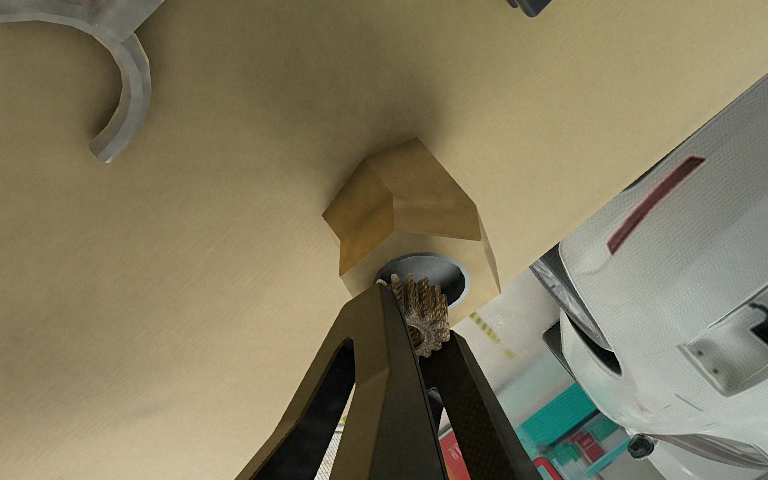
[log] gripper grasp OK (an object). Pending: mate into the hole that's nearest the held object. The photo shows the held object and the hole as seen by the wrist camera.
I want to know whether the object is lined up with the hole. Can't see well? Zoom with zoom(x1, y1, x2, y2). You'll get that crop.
zoom(290, 220, 510, 440)
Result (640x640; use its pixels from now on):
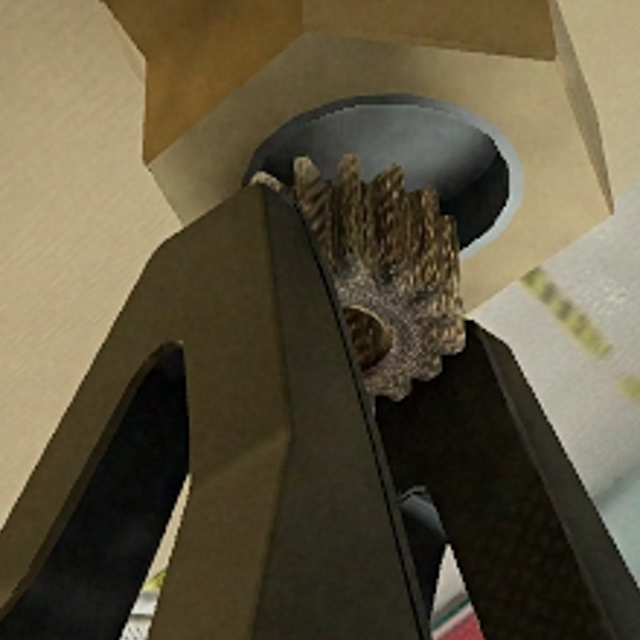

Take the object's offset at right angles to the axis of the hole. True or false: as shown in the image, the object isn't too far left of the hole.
False

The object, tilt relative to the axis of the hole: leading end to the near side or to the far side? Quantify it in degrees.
5° to the far side

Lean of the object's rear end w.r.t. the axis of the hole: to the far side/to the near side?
near side

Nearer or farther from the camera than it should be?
farther

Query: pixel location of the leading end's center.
(334, 244)

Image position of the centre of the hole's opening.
(382, 191)

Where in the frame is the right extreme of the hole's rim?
(510, 184)

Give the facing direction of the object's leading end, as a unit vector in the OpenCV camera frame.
[0.00, -0.64, 0.76]

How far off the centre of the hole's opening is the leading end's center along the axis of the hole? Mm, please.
2.8 mm

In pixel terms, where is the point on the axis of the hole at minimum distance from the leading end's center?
(384, 216)
